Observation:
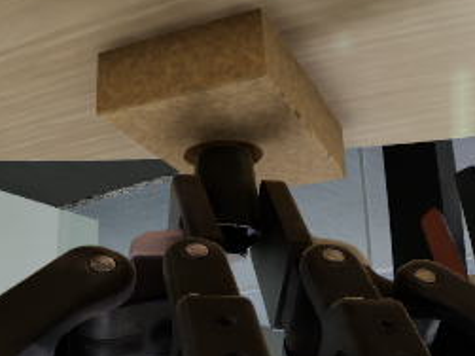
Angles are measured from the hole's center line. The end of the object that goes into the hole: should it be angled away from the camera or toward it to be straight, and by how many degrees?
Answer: Toward the camera, 9°
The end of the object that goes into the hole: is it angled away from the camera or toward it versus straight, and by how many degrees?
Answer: Away from the camera, 9°
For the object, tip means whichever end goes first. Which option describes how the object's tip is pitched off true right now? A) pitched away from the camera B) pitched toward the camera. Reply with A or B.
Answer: A
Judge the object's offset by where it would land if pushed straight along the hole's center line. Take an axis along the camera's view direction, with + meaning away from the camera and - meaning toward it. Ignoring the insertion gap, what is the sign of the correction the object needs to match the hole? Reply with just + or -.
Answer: +
